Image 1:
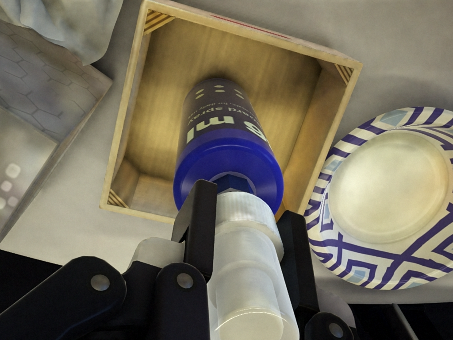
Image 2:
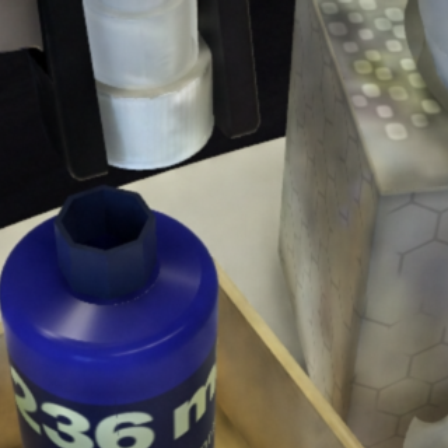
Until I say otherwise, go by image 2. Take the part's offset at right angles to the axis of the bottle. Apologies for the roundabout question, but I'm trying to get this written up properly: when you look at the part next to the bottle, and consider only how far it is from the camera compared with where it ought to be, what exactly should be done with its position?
Move it farther from the camera
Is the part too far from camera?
No
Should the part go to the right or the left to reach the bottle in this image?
The left
